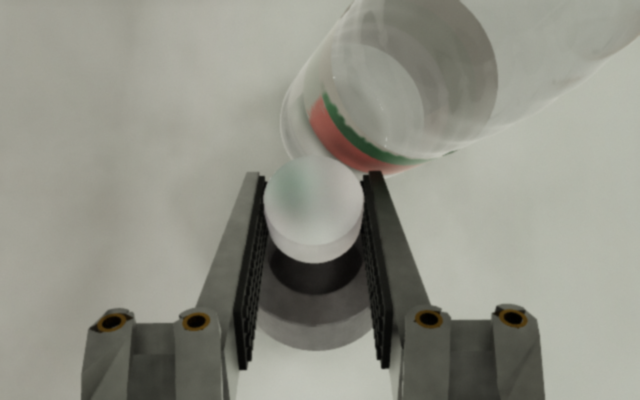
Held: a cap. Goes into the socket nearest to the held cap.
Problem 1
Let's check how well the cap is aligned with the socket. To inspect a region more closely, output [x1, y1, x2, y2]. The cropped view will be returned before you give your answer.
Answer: [200, 170, 380, 350]
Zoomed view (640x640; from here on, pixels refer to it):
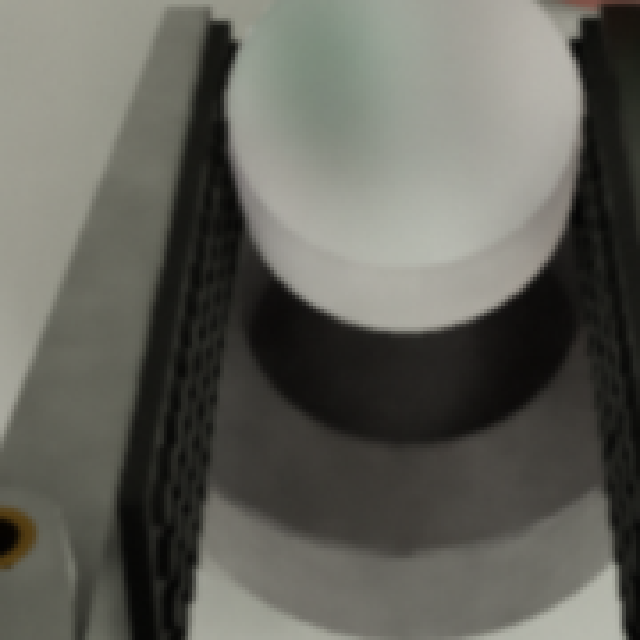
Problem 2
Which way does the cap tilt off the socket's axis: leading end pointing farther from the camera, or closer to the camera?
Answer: farther
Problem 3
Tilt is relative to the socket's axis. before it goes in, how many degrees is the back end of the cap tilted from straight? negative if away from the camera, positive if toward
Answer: +12°
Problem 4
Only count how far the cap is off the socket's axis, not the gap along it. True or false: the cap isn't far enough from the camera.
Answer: False
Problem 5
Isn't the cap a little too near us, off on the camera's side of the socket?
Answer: No
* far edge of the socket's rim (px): (405, 148)
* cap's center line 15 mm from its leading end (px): (404, 117)
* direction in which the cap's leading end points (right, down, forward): [0.00, 0.42, 0.91]
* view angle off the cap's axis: 23 degrees
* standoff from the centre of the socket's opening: 17.9 mm
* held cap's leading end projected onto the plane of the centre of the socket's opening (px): (410, 273)
